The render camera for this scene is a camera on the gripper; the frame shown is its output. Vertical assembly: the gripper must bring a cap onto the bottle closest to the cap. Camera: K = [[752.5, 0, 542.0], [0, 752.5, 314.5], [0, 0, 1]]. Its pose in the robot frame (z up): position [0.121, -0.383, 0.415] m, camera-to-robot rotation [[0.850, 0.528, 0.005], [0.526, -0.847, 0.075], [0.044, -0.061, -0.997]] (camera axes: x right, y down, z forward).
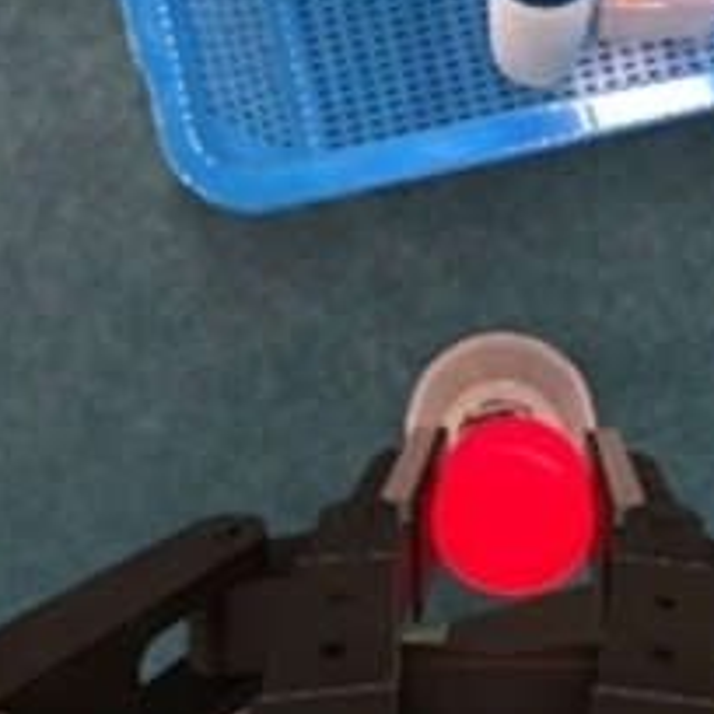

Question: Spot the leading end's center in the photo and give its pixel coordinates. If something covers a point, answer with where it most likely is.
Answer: (514, 481)
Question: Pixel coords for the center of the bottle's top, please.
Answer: (501, 451)
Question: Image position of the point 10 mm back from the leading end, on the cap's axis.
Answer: (513, 506)
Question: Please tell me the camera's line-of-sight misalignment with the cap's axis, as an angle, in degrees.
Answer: 27
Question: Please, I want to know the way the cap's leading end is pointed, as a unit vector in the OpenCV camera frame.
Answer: [-0.03, -0.25, 0.97]
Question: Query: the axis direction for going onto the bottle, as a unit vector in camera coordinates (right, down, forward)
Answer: [-0.04, 0.06, 1.00]
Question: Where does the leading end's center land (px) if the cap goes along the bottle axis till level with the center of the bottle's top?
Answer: (513, 461)
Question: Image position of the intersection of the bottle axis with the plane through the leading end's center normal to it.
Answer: (499, 470)
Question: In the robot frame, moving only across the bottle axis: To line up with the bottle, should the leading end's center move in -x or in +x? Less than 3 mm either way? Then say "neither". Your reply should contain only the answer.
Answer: -x
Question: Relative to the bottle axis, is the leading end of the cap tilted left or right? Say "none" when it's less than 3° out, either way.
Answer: none
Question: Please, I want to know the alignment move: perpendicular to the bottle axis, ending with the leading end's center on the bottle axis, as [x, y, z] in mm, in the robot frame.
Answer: [-3.7, 0.4, 0.0]
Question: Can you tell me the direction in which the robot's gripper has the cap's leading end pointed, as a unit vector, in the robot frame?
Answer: [-0.15, 0.27, -0.95]
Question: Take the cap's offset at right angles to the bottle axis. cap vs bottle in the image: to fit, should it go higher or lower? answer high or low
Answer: high
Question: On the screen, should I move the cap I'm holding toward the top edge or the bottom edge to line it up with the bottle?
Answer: top
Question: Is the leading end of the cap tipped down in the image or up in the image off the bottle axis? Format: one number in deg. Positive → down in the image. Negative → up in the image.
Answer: -18
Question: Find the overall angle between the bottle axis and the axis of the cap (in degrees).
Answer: 18
